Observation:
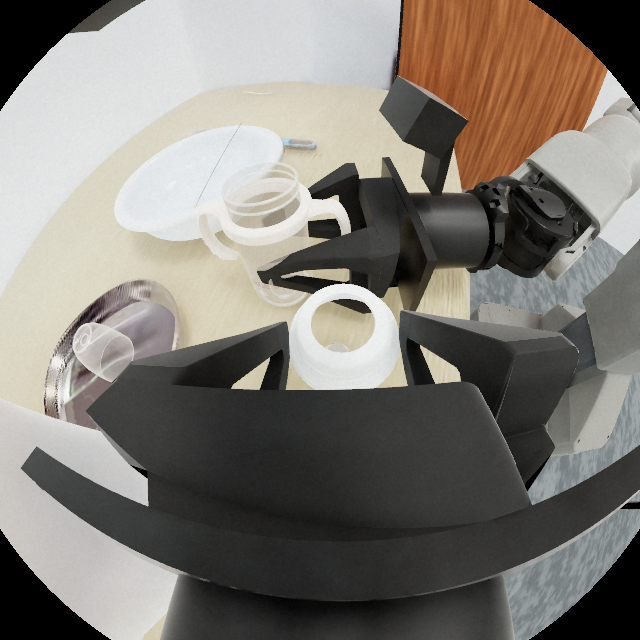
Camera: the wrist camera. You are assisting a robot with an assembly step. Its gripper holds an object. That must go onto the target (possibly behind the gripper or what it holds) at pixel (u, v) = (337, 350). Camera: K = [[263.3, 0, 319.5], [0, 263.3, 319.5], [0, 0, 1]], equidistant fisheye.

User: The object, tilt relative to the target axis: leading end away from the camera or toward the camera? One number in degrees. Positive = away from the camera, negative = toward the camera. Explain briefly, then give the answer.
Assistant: If it were straight, the object would be seen about 22° from end-on
It's seen about 20° from end-on
Its tail end leans 22 - 20 = 2° toward the camera, so its leading end points away from the camera
=> 2
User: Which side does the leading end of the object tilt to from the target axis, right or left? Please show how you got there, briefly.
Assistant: Leading end at [344, 342]
20 mm back along its center line: [343, 325]
If it were straight, that would be at [346, 323]
The difference has a component of 3.5 px left
At about 2.52 px/mm, that's 3.5 / 2.52 = 1.4 mm
Its tail end leans asin(1.4 / 20) = 4° that way, so its leading end points right
=> right
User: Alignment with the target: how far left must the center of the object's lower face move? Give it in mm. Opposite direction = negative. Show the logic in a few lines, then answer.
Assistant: Leading end at [344, 342], target at [337, 350]
Gap along the axis ≈ 16.5 mm
Pushed straight on, it lands at [342, 353]
Its miss has a component of 5.9 px right
Scale that way ≈ 1.9 px/mm
Offset = 5.9 / 1.9 = 3.1 mm
=> 3.1
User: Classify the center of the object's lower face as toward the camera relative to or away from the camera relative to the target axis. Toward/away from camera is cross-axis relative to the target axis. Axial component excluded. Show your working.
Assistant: Leading end at [344, 342], target at [337, 350]
Gap along the axis ≈ 16.5 mm
Pushed straight on, it lands at [342, 353]
Its miss has a component of 2.4 px toward the camera
Scale that way ≈ 1.79 px/mm
Offset = 2.4 / 1.79 = 1.3 mm
=> toward
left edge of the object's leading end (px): [290, 337]
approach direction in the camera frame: [0.03, 0.44, 0.90]
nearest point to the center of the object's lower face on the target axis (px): [337, 338]
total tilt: 4°
